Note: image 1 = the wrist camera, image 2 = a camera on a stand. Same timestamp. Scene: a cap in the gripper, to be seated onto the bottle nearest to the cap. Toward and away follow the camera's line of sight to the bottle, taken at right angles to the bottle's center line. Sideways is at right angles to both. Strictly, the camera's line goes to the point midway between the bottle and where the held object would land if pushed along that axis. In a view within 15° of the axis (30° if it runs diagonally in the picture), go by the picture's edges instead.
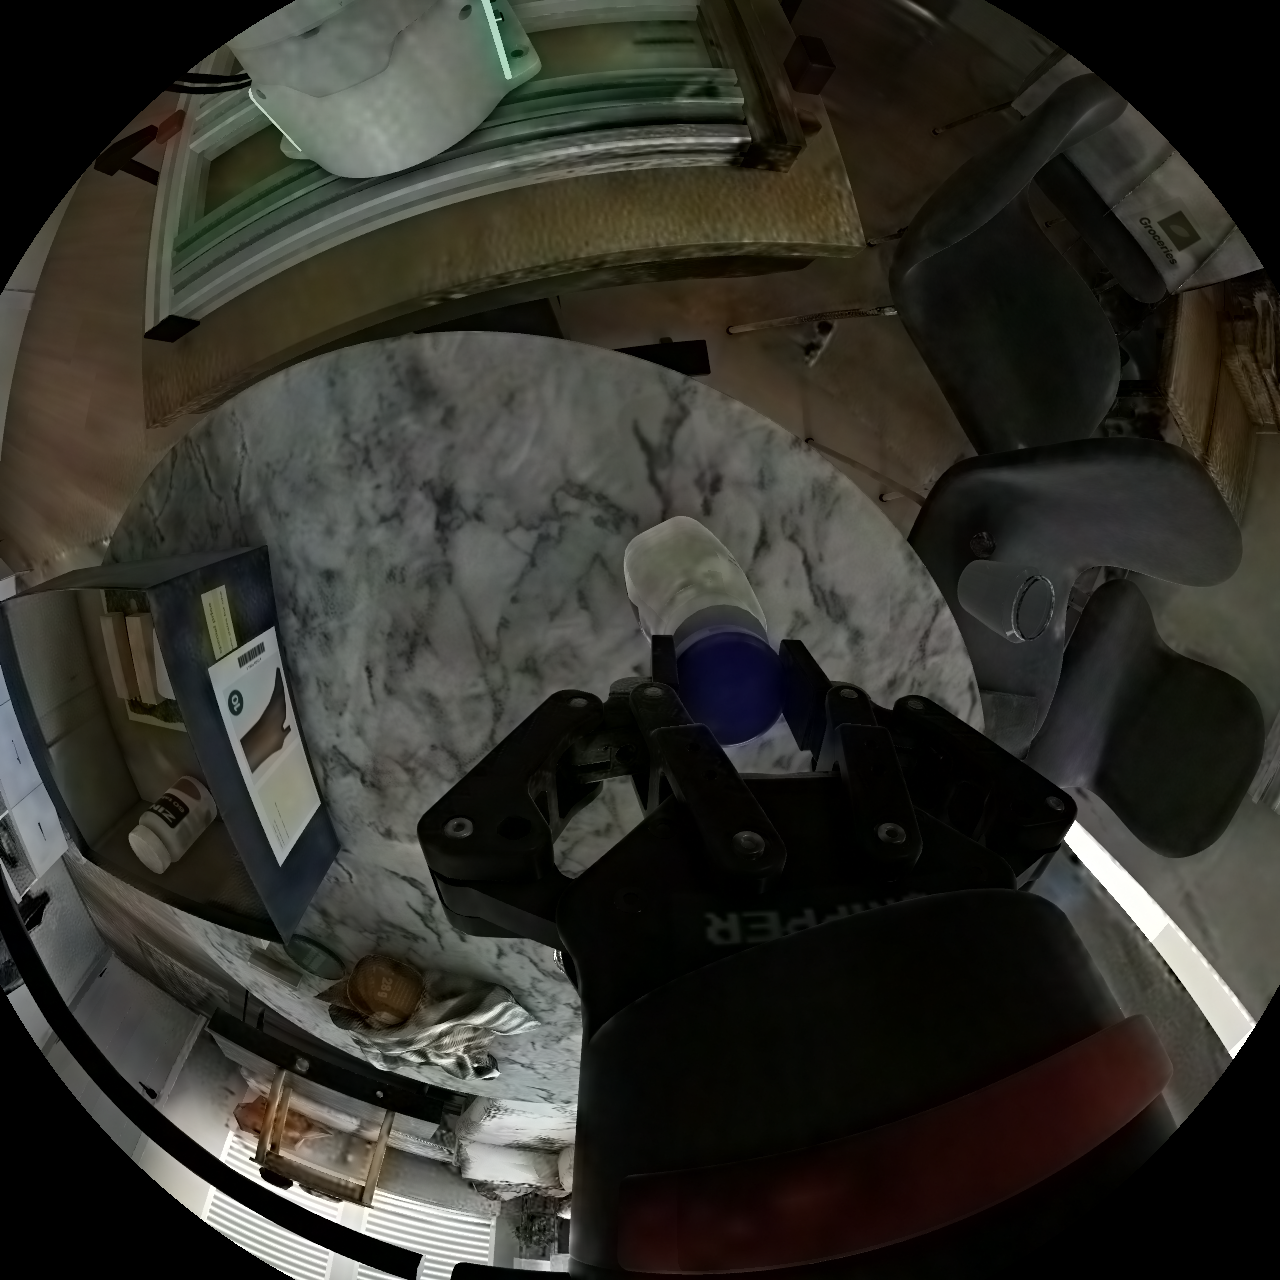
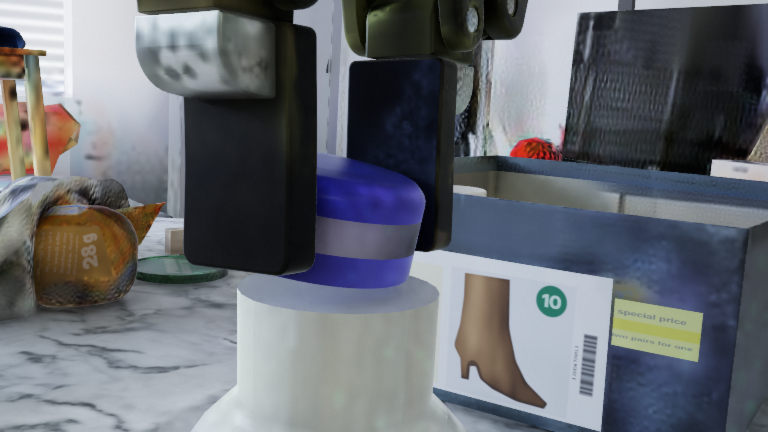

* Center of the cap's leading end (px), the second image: (304, 256)
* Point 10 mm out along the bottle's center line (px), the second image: (342, 232)
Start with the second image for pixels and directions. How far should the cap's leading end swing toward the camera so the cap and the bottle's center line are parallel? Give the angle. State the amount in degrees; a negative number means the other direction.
2
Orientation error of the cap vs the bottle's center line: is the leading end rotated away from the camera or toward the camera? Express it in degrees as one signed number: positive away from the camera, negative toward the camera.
2
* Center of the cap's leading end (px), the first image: (721, 679)
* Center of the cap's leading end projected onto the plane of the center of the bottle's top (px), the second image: (303, 280)
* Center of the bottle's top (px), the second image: (339, 287)
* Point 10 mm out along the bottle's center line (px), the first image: (725, 664)
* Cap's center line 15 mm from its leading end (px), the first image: (728, 692)
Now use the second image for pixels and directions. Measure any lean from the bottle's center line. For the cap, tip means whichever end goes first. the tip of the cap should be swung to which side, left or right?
right
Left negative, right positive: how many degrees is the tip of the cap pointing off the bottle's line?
-8°
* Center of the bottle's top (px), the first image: (719, 653)
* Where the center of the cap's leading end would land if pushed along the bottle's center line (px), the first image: (719, 673)
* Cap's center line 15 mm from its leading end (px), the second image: (319, 176)
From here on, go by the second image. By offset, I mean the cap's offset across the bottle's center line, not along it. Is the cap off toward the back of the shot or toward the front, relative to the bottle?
Toward the back
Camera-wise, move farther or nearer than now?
Nearer
